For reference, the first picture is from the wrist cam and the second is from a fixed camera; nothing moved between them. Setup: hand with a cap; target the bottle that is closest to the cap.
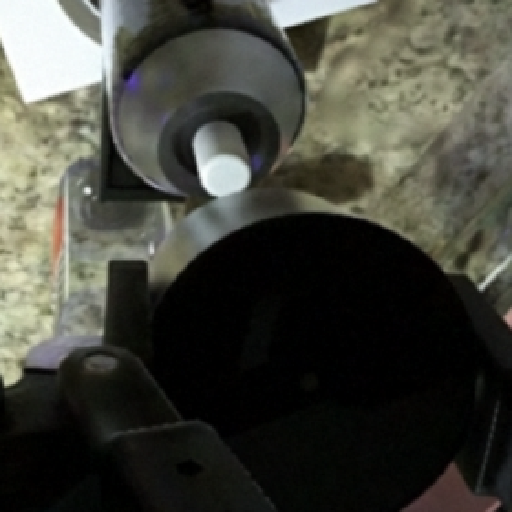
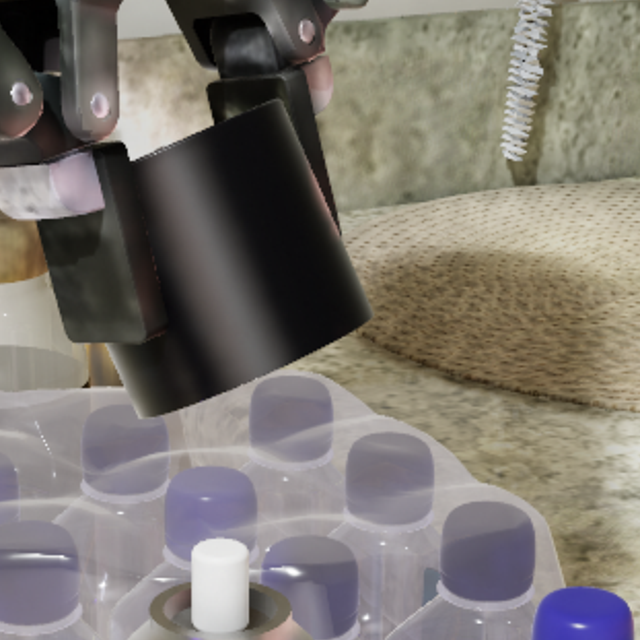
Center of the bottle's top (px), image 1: (226, 178)
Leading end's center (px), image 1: (265, 316)
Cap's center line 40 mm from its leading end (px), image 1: (301, 370)
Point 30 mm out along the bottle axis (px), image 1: (247, 254)
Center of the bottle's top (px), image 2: (220, 547)
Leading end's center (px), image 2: (256, 365)
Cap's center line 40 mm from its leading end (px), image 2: (173, 179)
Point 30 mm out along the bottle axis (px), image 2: (219, 412)
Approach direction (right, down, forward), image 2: [-0.04, 0.91, 0.42]
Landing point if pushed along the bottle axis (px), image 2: (256, 552)
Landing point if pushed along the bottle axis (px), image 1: (234, 205)
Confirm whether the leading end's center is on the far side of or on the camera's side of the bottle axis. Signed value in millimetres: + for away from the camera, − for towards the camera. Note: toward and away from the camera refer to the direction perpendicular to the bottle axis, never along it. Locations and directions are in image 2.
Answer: -2.5
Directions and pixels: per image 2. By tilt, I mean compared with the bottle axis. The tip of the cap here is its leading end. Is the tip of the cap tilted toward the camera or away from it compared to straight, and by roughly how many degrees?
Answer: Toward the camera, 14°
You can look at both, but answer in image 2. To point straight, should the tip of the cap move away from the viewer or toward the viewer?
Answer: away
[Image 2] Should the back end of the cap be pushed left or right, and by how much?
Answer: Right, 24°
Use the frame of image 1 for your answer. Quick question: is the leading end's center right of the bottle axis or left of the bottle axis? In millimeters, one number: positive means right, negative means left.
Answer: 0.1
